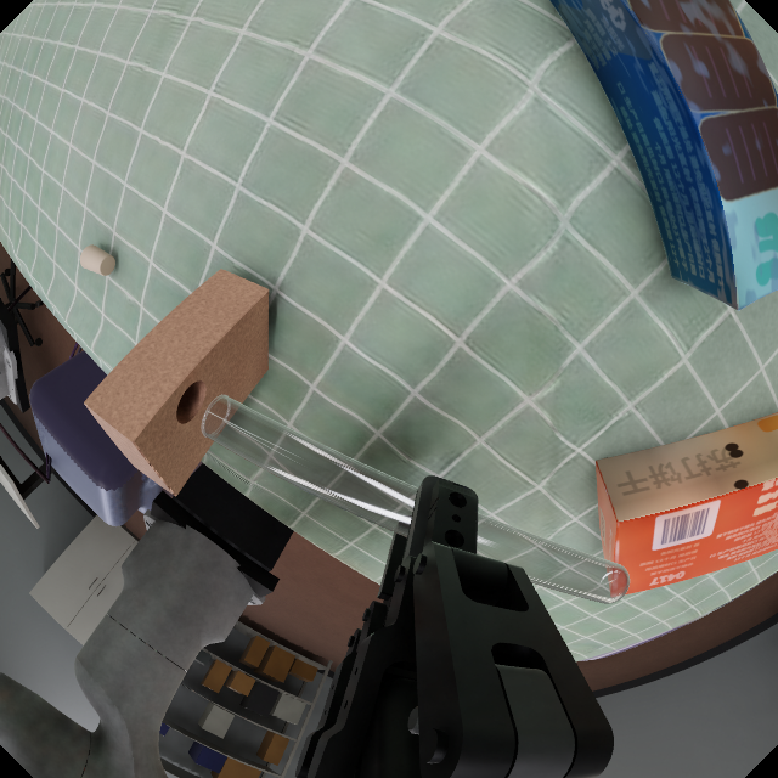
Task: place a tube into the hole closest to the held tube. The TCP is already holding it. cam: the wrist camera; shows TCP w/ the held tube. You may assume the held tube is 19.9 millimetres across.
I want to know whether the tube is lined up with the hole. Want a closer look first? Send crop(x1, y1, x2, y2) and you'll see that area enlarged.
crop(130, 250, 390, 510)
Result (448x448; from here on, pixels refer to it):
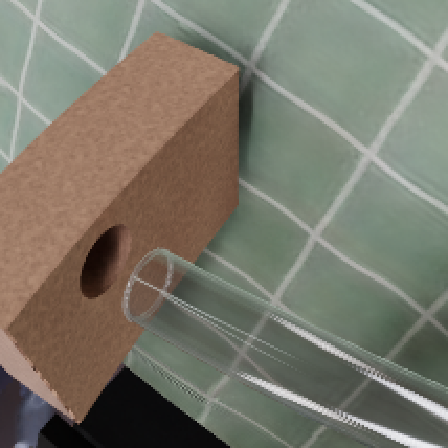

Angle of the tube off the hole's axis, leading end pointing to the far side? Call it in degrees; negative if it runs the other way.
3.8

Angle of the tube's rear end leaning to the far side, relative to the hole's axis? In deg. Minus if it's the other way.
-3.8

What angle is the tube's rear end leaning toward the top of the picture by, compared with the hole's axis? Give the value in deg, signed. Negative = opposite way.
1.0

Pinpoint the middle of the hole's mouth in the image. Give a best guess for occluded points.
x=106, y=262

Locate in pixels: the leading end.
x=146, y=284

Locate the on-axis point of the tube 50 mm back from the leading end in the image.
x=324, y=378

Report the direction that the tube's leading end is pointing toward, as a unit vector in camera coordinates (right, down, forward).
[-0.91, -0.40, 0.08]

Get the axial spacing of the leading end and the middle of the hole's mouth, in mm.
12.2 mm

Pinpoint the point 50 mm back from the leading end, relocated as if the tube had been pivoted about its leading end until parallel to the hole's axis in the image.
x=324, y=382

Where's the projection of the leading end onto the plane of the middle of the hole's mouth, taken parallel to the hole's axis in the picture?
x=109, y=261
